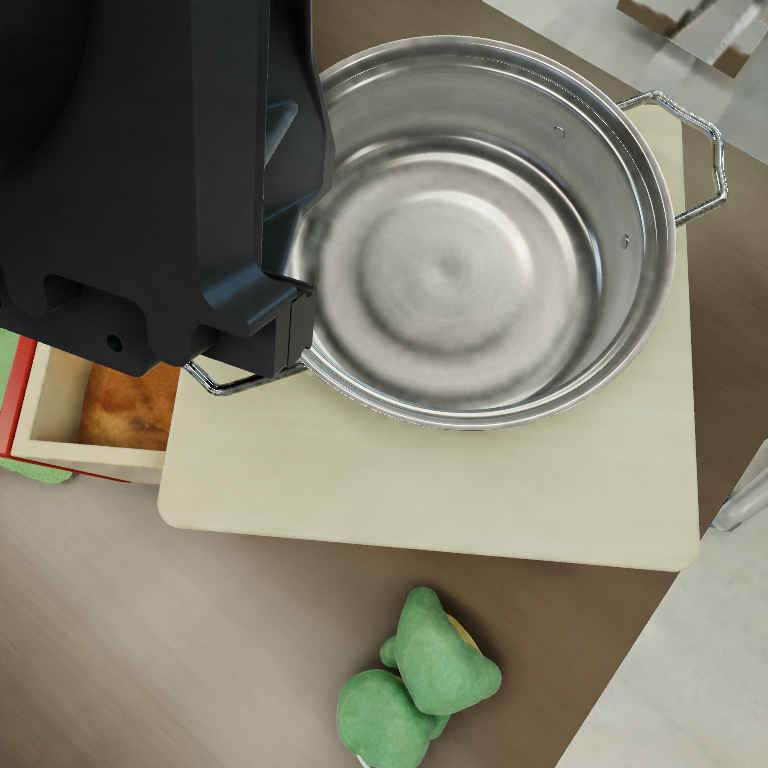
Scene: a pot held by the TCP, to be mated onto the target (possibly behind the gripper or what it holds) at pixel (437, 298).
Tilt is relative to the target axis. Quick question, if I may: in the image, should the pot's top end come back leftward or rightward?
It should come back 5° leftward.
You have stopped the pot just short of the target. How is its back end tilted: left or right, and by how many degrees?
Right, 5°
